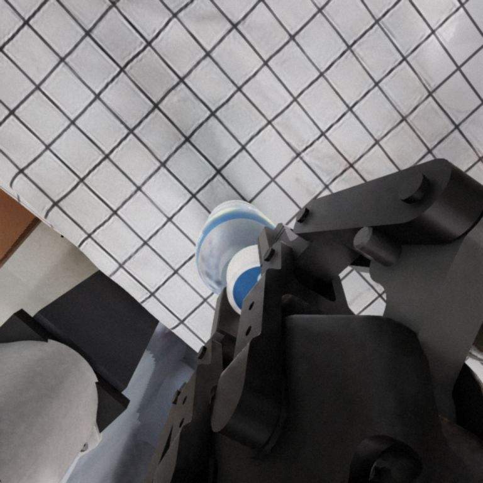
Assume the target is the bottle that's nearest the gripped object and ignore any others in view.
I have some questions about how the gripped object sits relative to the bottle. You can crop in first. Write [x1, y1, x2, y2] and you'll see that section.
[190, 200, 310, 320]
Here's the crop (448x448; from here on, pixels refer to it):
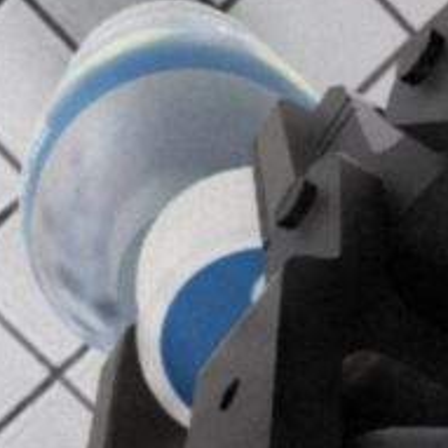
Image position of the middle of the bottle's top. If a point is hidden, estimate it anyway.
(201,286)
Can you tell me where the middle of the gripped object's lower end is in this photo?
(258,279)
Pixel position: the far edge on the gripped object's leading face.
(285,382)
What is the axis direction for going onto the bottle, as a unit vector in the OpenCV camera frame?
[-0.04, -0.18, 0.98]
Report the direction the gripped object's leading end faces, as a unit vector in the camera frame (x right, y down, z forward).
[-0.01, -0.35, 0.94]
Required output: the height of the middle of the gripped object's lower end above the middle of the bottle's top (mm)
20.9 mm
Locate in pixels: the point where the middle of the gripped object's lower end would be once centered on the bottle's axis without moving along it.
(209,332)
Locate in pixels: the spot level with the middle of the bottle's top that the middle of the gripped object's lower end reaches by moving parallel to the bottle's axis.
(245,239)
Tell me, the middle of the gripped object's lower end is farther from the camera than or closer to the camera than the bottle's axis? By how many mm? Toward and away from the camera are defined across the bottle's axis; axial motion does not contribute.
Closer, 5.3 mm
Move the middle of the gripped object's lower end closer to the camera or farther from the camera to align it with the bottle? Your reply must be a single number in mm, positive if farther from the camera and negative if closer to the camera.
5.3
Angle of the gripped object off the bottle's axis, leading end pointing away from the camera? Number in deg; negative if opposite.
-9
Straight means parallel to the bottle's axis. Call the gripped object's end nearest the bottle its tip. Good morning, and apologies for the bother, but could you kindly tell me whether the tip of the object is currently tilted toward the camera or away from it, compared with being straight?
Toward
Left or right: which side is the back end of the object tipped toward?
Left
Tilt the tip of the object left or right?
Left
